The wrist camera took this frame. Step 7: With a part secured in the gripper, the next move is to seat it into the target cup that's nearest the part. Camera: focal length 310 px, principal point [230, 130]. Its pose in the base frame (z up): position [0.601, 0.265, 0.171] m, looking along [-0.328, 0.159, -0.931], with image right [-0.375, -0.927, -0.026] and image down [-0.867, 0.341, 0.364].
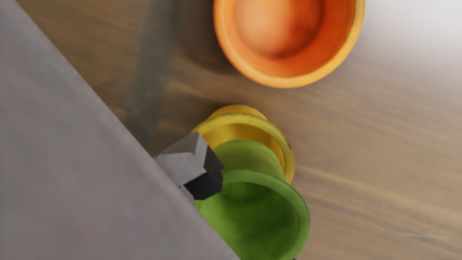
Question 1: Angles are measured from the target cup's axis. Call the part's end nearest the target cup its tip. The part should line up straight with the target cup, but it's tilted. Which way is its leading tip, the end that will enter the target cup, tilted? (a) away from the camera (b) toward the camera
b
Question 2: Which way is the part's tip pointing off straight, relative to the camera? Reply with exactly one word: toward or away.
toward
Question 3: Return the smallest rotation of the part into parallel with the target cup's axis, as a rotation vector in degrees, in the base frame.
[2, 4, 0]
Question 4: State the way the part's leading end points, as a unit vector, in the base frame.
[0.06, -0.04, -1.00]
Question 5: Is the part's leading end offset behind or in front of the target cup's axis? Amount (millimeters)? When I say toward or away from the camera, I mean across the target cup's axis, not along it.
0 mm
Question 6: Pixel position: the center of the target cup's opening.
[236, 169]
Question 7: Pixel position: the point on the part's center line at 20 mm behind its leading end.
[241, 199]
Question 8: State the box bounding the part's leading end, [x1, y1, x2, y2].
[202, 137, 280, 203]
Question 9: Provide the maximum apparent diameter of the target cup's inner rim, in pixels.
98
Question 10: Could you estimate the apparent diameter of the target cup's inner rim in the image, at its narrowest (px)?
86
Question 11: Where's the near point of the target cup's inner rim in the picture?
[236, 123]
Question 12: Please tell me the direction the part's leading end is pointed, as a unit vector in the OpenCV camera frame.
[0.04, -0.43, 0.90]
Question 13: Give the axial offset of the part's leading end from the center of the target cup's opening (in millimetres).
3
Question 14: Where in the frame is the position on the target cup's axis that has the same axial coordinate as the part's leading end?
[236, 172]
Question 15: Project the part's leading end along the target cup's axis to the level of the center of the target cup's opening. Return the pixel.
[241, 169]
